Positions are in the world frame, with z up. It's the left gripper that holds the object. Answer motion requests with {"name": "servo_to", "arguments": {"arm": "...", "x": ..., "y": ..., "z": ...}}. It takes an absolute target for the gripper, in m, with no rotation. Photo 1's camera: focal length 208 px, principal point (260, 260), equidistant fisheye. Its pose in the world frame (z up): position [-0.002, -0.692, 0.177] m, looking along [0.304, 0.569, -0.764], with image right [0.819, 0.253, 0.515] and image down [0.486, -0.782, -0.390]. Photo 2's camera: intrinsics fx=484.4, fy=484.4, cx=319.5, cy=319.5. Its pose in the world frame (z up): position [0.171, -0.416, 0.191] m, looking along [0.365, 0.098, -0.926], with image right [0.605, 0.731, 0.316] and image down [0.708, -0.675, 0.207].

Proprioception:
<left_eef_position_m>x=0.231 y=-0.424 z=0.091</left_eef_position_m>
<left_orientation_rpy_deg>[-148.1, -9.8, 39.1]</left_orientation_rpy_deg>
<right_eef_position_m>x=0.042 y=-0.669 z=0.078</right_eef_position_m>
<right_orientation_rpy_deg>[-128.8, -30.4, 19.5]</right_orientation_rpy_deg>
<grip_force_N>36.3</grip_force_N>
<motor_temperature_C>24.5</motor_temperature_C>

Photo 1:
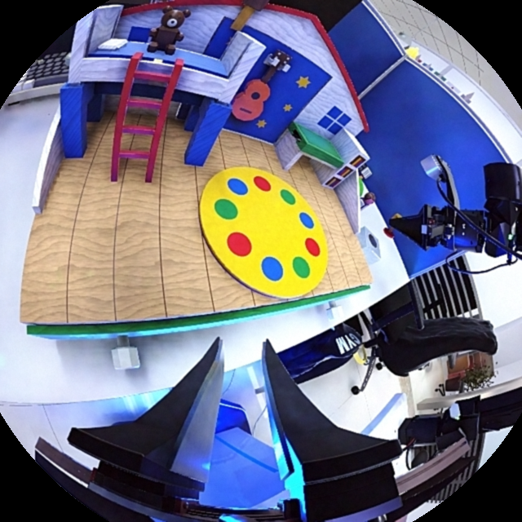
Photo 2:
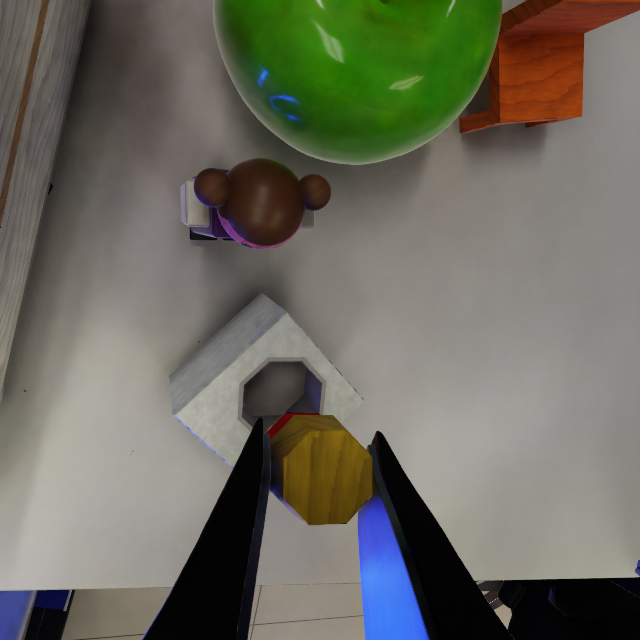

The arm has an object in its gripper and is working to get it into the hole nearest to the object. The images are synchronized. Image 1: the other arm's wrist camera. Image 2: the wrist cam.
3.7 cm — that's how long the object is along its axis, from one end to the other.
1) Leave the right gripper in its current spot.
{"name": "servo_to", "arguments": {"arm": "right", "x": 0.042, "y": -0.669, "z": 0.078}}
